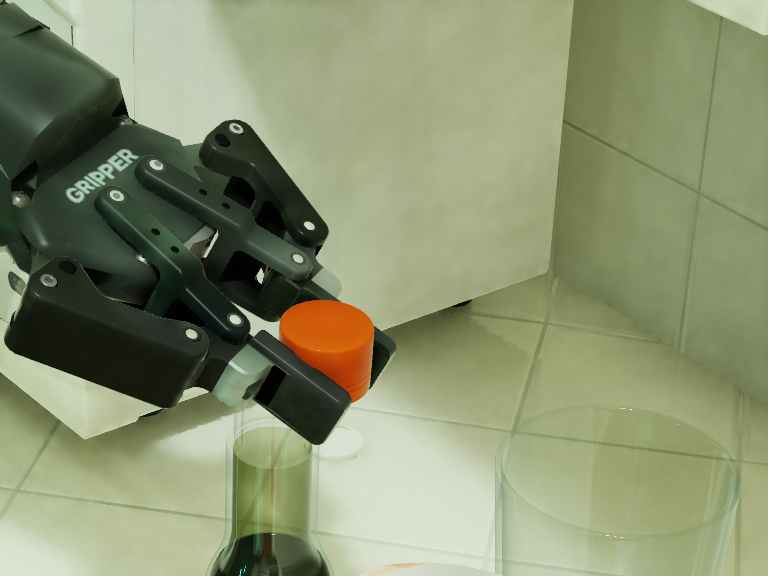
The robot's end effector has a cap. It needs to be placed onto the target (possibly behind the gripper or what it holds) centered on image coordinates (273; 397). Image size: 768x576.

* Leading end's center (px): [322, 380]
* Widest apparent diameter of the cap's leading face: 95 px
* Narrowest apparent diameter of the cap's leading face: 54 px
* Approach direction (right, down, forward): [-0.04, 0.88, 0.47]
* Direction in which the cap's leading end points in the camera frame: [-0.08, 0.84, 0.53]
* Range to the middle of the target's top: 66.5 cm

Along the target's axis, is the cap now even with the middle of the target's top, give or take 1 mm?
No
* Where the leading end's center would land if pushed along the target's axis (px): [322, 396]

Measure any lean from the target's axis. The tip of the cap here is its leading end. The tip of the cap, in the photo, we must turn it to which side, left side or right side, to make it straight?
right

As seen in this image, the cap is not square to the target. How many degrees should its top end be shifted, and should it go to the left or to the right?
2.1 degrees, to the left

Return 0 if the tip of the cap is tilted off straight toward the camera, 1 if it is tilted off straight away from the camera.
1

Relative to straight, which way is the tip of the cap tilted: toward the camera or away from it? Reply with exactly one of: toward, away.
away
